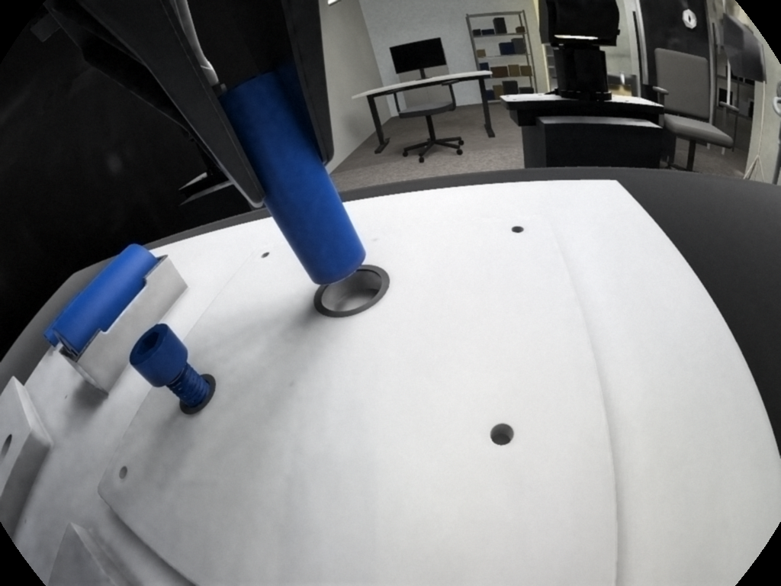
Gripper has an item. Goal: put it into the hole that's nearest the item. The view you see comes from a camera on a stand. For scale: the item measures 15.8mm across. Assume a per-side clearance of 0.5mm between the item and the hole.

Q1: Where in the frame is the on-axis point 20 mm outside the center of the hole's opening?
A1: (324, 223)
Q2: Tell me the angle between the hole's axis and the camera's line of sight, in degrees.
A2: 55.1°
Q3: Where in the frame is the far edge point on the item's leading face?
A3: (333, 252)
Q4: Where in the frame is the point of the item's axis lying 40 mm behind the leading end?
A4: (261, 123)
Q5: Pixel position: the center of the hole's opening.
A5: (350, 288)
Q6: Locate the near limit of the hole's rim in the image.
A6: (358, 307)
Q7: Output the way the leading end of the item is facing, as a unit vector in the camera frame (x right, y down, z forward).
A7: [0.34, 0.72, 0.61]
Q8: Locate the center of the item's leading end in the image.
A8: (338, 265)
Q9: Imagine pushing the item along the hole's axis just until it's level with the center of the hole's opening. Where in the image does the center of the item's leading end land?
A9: (346, 285)
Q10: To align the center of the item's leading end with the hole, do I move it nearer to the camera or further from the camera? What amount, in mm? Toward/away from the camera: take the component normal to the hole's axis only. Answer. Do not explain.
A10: nearer, 2.2 mm
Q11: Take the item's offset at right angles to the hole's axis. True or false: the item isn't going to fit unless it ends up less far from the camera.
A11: True
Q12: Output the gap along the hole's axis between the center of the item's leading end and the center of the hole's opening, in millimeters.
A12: 6.8 mm
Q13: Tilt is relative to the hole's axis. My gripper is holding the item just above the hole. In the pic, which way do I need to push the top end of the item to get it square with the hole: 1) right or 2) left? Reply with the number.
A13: 1
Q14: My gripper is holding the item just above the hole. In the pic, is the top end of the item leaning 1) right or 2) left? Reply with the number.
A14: 2
